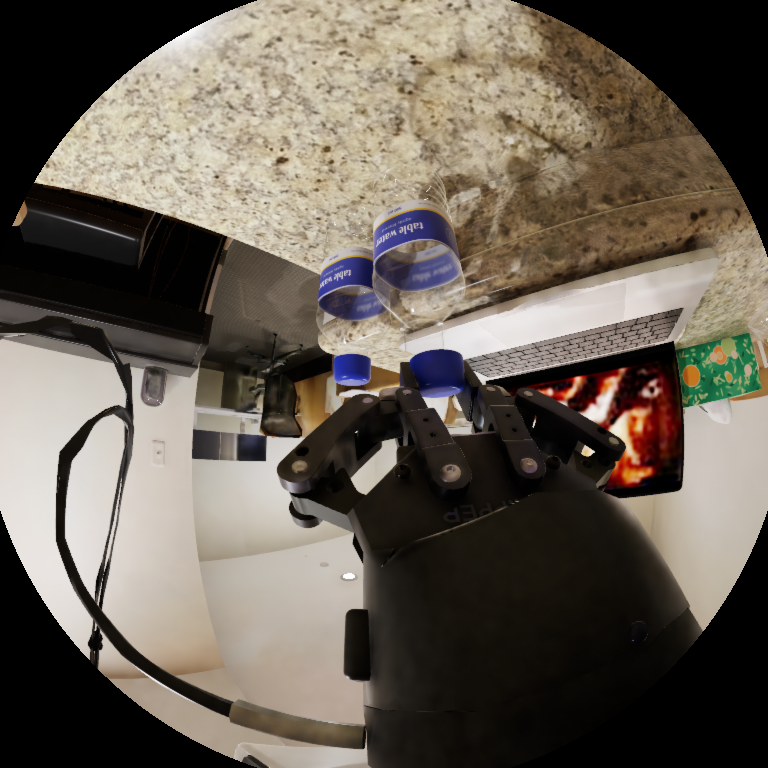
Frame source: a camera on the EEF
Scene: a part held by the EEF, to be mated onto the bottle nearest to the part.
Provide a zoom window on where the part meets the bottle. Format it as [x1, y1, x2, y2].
[400, 290, 510, 400]
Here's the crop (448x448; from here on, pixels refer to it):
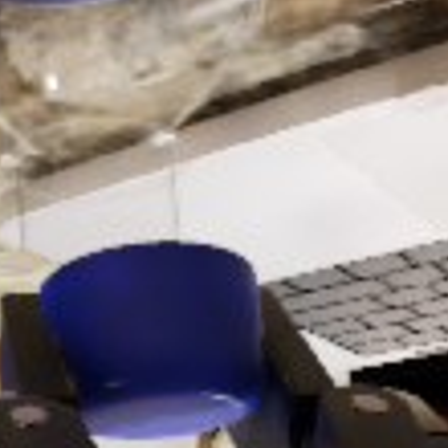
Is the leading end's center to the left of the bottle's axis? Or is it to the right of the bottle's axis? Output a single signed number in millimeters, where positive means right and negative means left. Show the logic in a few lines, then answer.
Leading end at (147, 283), bottle at (100, 245)
Gap along the axis ≈ 11.2 mm
Pushed straight on, it lands at (142, 211)
Its miss has a component of 44.1 px right
Scale that way ≈ 6.54 px/mm
Offset = 44.1 / 6.54 = 6.7 mm
Final answer: 6.7
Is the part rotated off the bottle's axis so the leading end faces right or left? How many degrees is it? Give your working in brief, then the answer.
Leading end at (147, 283)
20 mm back along its center line: (159, 418)
If it were straight, that would be at (156, 421)
The difference has a component of 3.2 px right
At about 7.17 px/mm, that's 3.2 / 7.17 = 0.4 mm
Its back end leans asin(0.4 / 20) = 1° that way, so its leading end points left
Final answer: left, 1°
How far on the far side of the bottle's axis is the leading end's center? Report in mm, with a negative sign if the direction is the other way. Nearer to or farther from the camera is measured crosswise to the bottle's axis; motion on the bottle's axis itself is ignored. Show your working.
Leading end at (147, 283), bottle at (100, 245)
Gap along the axis ≈ 11.2 mm
Pushed straight on, it lands at (142, 211)
Its miss has a component of 31.3 px to the near side
Scale that way ≈ 2.25 px/mm
Offset = 31.3 / 2.25 = 13.9 mm
Final answer: -13.9
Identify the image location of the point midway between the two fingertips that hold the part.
(135, 348)
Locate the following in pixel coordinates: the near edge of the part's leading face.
(147, 239)
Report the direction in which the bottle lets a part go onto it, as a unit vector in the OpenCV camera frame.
[-0.02, -0.98, 0.22]
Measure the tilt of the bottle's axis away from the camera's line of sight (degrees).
71°
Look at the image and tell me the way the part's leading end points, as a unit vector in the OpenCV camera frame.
[-0.02, -0.95, 0.30]
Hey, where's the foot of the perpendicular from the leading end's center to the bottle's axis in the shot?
(104, 313)
